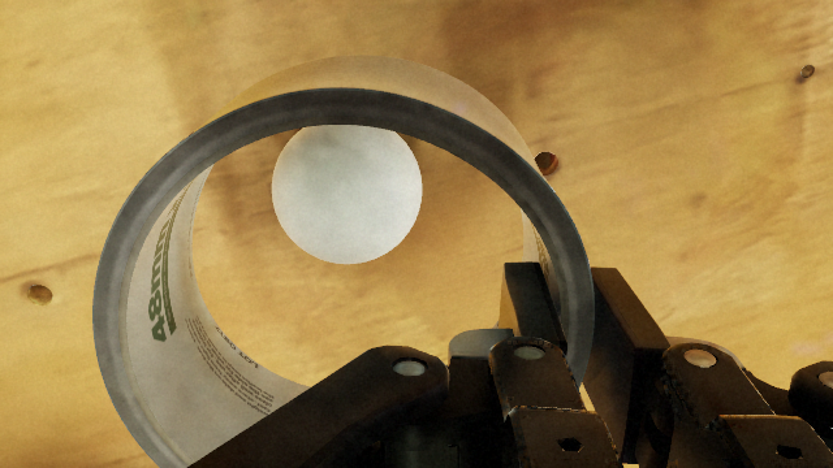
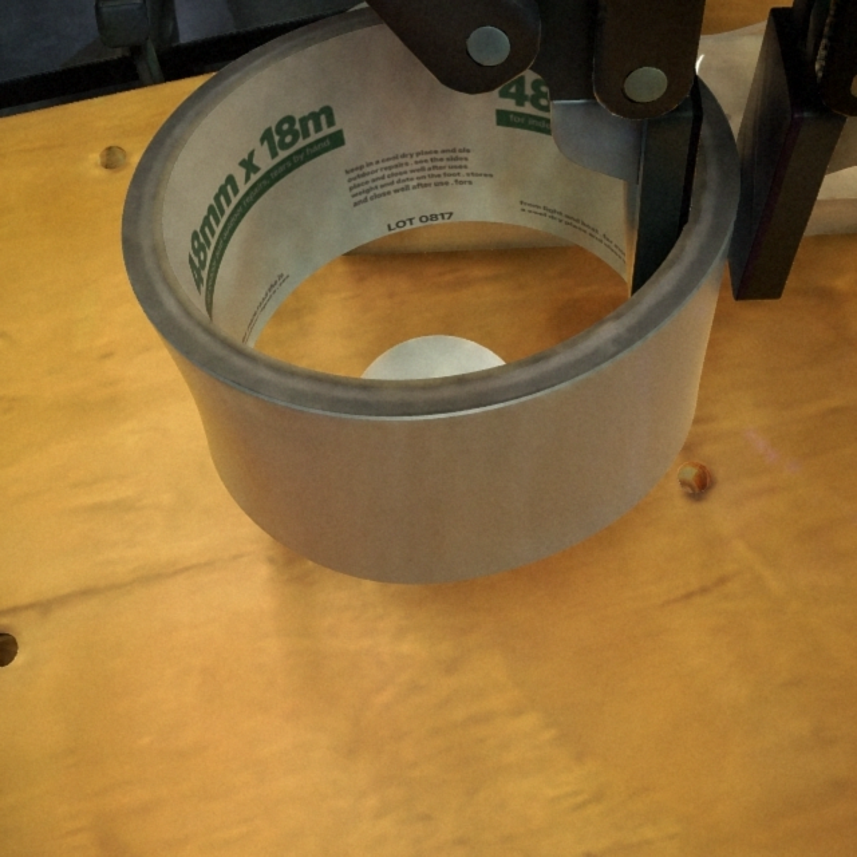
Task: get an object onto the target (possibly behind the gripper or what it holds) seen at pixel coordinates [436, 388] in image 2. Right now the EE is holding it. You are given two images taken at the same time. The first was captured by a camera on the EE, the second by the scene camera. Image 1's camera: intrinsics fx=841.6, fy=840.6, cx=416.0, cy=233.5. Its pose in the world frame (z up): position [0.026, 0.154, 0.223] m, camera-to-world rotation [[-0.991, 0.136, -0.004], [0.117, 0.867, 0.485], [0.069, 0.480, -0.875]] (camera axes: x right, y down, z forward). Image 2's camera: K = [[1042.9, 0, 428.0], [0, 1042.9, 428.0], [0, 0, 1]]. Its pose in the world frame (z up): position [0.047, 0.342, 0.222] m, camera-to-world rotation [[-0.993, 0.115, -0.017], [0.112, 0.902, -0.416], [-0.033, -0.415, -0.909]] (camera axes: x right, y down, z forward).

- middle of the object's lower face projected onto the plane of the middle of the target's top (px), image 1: (355, 224)
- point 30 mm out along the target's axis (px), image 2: (431, 308)
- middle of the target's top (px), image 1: (347, 223)
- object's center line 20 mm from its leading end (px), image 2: (435, 294)
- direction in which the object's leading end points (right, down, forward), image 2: [0.10, 0.57, 0.81]
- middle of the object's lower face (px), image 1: (355, 244)

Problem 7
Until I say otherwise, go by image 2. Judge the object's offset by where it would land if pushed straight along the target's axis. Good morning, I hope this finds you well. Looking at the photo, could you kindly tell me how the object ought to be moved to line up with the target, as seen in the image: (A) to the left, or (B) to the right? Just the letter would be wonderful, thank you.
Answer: A

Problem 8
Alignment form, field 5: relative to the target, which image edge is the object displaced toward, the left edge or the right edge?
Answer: Right edge
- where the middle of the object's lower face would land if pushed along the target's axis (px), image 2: (446, 390)
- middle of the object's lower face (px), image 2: (445, 366)
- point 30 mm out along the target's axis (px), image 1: (346, 288)
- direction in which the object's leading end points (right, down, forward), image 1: [0.00, -0.31, 0.95]
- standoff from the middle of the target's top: 9.9 mm
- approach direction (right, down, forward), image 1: [-0.07, -0.48, 0.87]

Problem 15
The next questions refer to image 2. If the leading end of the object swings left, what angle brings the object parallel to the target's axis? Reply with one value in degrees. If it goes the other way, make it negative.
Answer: 3

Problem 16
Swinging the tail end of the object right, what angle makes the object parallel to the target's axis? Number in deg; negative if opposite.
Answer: 3

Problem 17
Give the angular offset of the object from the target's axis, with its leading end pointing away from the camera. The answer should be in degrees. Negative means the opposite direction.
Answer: -11

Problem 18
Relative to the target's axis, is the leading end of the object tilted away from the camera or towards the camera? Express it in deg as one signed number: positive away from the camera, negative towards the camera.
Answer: -11
